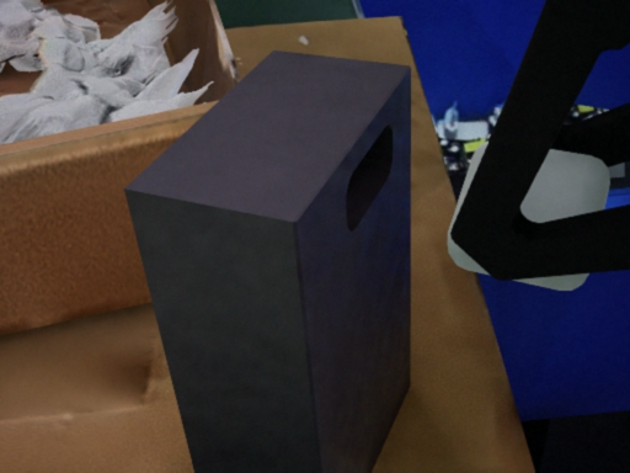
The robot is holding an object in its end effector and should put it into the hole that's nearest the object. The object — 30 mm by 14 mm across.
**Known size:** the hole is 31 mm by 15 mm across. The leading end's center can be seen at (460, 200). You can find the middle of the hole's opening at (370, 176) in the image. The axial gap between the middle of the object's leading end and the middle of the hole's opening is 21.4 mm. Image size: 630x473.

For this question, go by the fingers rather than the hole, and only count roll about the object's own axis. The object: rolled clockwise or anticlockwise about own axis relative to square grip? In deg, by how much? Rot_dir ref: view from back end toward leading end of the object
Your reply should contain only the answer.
Anticlockwise, 23.4°
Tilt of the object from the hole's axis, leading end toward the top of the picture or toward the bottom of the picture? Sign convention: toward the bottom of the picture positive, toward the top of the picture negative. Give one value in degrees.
-1.0
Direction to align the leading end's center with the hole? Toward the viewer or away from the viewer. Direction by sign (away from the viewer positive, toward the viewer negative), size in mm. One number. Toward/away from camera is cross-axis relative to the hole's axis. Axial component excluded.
-0.3
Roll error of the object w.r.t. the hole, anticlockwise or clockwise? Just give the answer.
Anticlockwise
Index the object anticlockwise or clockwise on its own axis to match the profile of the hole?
Clockwise
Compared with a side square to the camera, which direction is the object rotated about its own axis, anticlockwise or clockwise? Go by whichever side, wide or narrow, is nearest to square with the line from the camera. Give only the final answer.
Clockwise
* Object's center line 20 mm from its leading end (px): (551, 217)
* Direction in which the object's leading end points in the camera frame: [-0.92, -0.20, 0.34]
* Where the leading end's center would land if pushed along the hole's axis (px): (369, 184)
